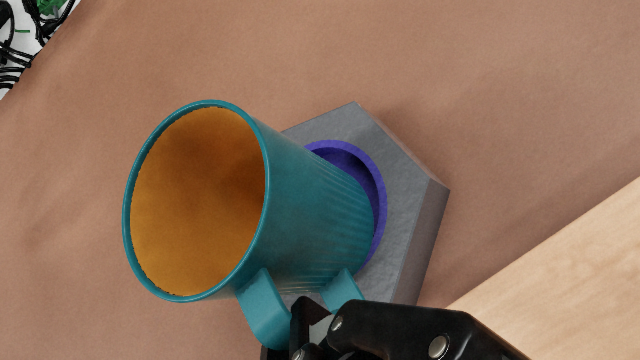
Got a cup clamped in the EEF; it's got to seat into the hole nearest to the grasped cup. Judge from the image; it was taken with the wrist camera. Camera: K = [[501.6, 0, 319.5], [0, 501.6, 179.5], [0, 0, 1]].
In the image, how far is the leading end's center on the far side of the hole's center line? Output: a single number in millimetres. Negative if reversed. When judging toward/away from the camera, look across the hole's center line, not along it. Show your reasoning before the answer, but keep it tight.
Leading end at (319, 229), hole at (318, 211)
Gap along the axis ≈ 0.2 mm
Pushed straight in, it lands at (319, 229)
Its miss has a component of 5.3 px toward the camera
Scale that way ≈ 1.49 px/mm
Offset = 5.3 / 1.49 = 3.6 mm
So: -3.6
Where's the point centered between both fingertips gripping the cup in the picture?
(303, 333)
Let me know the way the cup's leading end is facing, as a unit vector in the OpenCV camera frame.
[0.53, 0.21, 0.82]
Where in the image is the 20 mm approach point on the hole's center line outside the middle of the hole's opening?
(298, 205)
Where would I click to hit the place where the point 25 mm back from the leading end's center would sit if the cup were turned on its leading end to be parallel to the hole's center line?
(293, 222)
